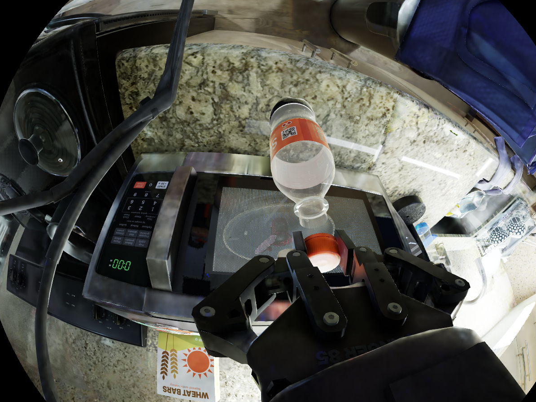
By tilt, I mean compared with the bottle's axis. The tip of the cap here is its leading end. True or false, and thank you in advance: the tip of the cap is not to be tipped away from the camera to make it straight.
True

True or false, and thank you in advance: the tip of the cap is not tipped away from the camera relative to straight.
False

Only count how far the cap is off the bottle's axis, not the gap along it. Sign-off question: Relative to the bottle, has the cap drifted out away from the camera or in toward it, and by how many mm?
In toward the camera, 9 mm
